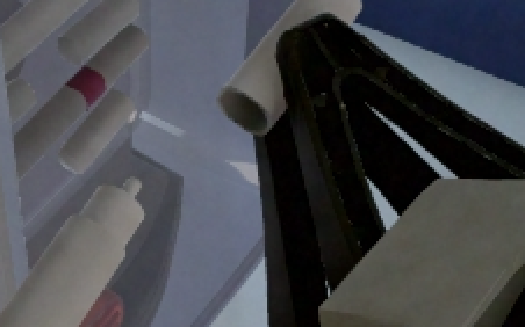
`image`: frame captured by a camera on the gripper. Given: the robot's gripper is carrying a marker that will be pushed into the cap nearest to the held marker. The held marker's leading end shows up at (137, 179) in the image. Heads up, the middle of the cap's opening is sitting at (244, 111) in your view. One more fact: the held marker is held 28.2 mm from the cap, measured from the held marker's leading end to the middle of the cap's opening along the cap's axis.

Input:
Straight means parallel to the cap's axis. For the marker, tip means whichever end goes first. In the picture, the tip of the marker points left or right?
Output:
left

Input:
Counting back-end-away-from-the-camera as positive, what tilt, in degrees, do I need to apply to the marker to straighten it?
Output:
4.6 degrees

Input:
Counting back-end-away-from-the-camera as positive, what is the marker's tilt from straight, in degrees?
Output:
-4.6 degrees
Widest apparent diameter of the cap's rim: 55 px
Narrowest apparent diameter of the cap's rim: 26 px
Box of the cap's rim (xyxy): [221, 91, 267, 131]
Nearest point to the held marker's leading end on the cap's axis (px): (165, 209)
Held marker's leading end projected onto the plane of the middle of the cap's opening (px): (217, 82)
